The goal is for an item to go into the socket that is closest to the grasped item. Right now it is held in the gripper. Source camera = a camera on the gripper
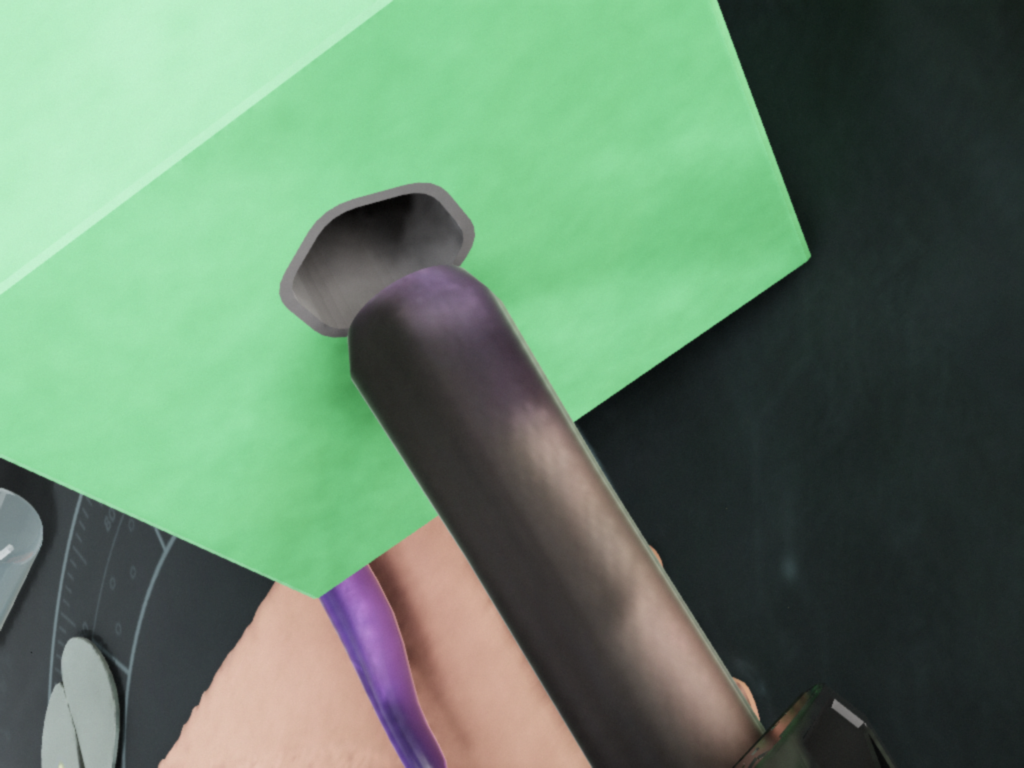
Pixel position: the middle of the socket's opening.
(379, 263)
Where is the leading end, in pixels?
(404, 302)
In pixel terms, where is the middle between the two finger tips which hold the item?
(752, 756)
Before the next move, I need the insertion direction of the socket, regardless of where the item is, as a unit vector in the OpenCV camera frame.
[-0.44, -0.73, 0.52]
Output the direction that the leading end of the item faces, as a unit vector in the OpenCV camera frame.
[-0.50, -0.78, 0.38]
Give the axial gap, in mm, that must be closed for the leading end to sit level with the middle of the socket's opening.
4.7 mm
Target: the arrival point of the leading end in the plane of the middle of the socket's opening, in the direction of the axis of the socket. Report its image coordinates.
(388, 273)
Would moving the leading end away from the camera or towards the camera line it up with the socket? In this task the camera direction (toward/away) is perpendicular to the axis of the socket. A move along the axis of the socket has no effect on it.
Towards
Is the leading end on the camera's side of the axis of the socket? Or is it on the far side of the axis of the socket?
Far side
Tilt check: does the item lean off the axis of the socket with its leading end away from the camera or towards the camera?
Towards
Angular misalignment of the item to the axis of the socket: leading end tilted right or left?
Left
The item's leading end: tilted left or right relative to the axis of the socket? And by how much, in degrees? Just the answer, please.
2° left
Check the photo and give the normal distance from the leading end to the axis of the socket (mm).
2.4
